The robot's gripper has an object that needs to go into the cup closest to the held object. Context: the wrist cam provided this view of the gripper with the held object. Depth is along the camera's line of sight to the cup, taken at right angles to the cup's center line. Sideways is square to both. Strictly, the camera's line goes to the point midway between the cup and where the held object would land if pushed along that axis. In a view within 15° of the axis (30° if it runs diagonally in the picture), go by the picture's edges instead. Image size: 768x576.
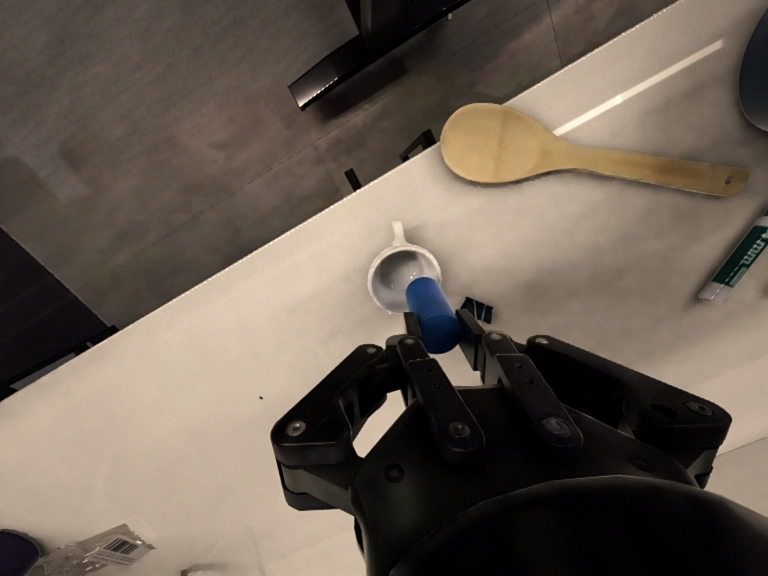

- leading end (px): x=423, y=293
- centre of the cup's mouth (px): x=405, y=283
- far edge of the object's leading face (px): x=429, y=307
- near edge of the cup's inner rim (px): x=391, y=254
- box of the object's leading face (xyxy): [405, 276, 440, 308]
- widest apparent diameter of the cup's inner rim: 67 px
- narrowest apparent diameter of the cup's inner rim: 62 px
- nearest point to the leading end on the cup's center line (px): x=407, y=286
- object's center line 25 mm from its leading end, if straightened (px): x=429, y=305
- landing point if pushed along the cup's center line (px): x=421, y=289

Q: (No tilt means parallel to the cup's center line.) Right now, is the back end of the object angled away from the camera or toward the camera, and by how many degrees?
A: Away from the camera, 2 degrees

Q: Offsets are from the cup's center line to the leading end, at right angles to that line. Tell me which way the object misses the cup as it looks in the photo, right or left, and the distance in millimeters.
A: Right, 9 millimeters

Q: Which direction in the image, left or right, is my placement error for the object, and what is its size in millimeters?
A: Right, 9 mm

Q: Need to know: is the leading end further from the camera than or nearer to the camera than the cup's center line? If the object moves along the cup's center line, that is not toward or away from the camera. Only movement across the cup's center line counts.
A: further

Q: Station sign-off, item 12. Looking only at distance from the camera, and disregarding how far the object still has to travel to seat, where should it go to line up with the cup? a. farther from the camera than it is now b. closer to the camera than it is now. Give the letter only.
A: b
